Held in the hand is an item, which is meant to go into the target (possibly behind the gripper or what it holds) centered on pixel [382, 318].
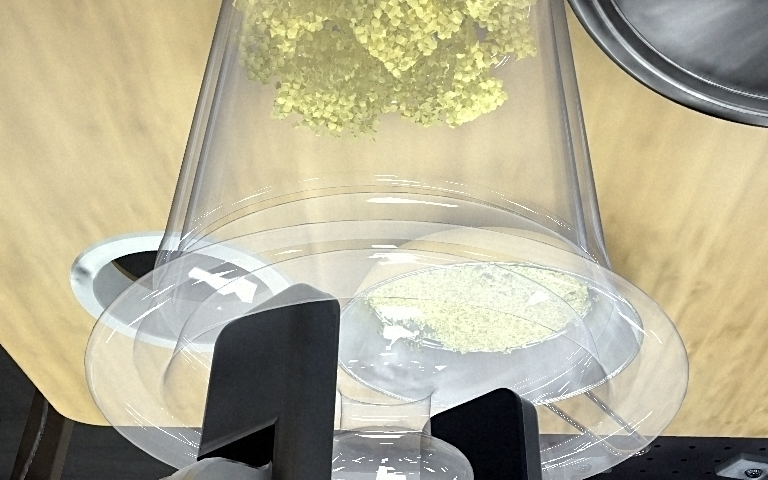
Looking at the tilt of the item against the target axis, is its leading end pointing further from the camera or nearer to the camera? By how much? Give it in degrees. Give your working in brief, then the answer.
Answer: If it were straight, the item would be seen about 61° from end-on
It's seen about 60° from end-on
Its rear end leans 61 - 60 = 1° nearer to the camera, so its leading end points further from the camera
Answer: 1 deg further

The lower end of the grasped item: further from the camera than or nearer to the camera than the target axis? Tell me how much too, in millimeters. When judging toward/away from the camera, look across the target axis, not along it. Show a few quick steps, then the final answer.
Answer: Leading end at x=386, y=327, target at x=382, y=318
Gap along the axis ≈ 11.5 mm
Pushed straight in, it lands at x=388, y=269
Its miss has a component of 49.7 px nearer to the camera
Scale that way ≈ 2.84 px/mm
Offset = 49.7 / 2.84 = 17.5 mm
Answer: 17.5 mm nearer
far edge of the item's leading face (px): x=383, y=420
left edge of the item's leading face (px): x=160, y=322
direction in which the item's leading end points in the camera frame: [0.01, -0.81, 0.58]
